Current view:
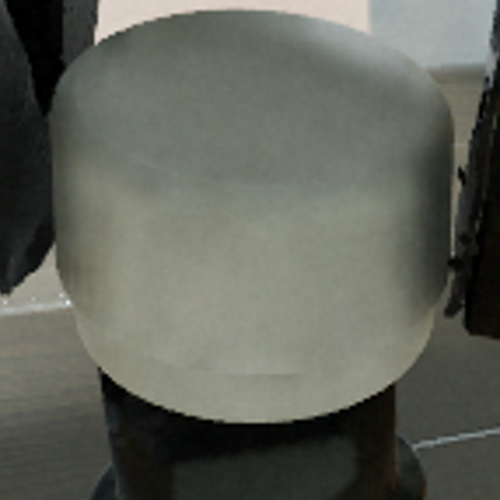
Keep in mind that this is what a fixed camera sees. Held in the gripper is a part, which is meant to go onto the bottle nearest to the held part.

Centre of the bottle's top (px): (251, 350)
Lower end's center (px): (262, 306)
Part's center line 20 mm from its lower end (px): (261, 107)
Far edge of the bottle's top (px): (246, 281)
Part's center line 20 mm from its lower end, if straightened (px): (245, 86)
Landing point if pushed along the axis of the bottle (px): (264, 341)
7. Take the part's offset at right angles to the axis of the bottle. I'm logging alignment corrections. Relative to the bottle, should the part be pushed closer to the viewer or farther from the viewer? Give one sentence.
It should be pushed closer to the viewer.
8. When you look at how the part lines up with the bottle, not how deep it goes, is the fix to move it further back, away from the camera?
No
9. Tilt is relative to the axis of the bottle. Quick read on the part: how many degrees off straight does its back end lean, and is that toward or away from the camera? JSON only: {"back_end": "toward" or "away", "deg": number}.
{"back_end": "toward", "deg": 10}
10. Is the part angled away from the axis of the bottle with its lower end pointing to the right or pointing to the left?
Left
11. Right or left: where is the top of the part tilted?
right
